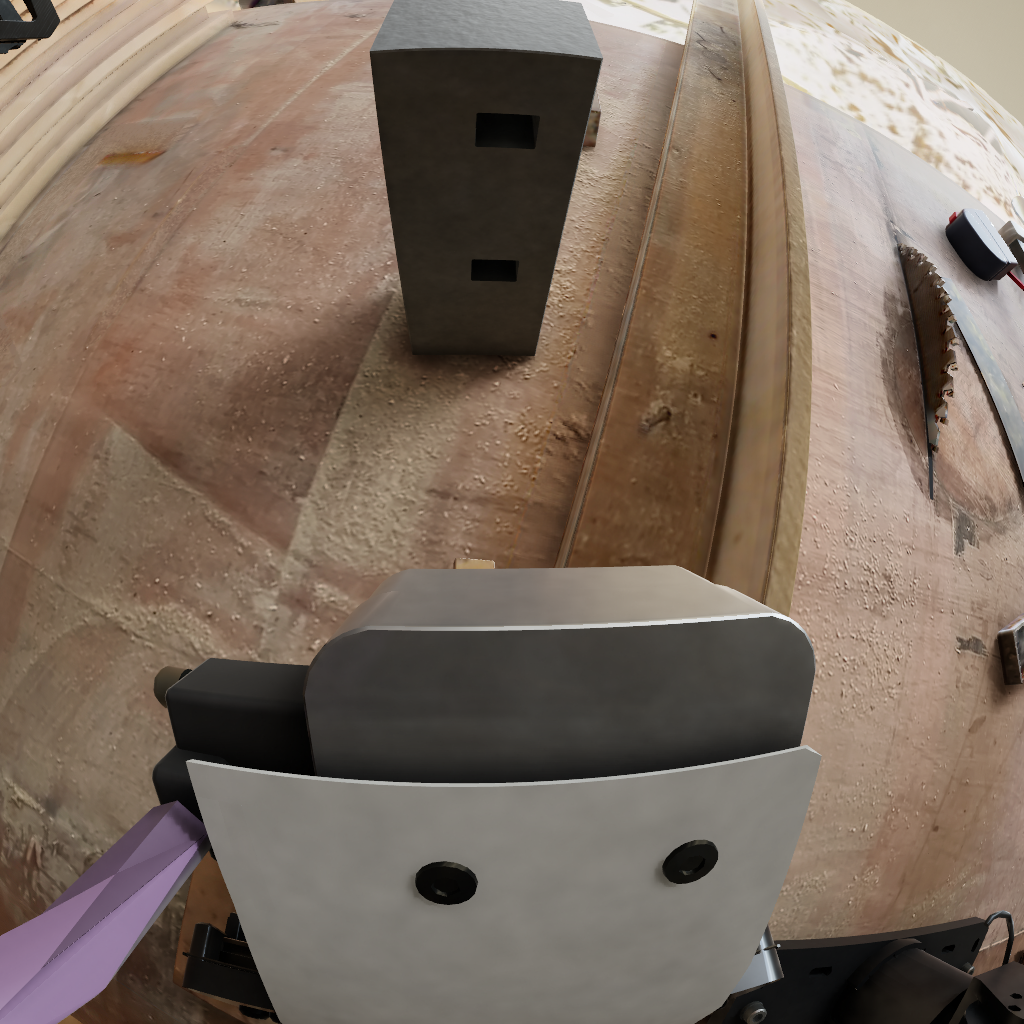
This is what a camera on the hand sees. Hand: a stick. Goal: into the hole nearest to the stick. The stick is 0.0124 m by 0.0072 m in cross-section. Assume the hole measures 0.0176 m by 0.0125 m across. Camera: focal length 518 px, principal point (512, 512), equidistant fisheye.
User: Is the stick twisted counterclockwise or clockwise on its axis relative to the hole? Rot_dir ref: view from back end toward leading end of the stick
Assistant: clockwise
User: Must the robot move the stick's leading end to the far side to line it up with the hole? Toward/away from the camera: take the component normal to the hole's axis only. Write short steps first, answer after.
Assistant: Leading end at (473, 560), hole at (494, 270)
Gap along the axis ≈ 106.3 mm
Pushed straight in, it lands at (475, 288)
Its miss has a component of 18.1 px to the far side
Scale that way ≈ 1.65 px/mm
Offset = 18.1 / 1.65 = 11.0 mm
=> no
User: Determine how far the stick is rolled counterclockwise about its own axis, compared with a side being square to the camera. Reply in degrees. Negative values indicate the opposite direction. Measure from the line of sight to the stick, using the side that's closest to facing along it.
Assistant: -6
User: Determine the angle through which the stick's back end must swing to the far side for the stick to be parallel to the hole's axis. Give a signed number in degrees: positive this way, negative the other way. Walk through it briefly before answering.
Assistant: If it were straight, the stick would be seen about 80° from end-on
It's seen about 79° from end-on
Its back end leans 80 - 79 = 1° to the near side, so its leading end points to the far side
=> 1
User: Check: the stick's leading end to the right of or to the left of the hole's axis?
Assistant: left
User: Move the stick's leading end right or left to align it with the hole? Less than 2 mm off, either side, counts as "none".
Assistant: right
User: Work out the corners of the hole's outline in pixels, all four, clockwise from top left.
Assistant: (471, 259), (519, 260), (516, 281), (470, 280)
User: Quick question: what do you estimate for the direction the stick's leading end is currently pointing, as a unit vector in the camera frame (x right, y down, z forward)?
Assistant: [-0.02, -0.96, 0.28]
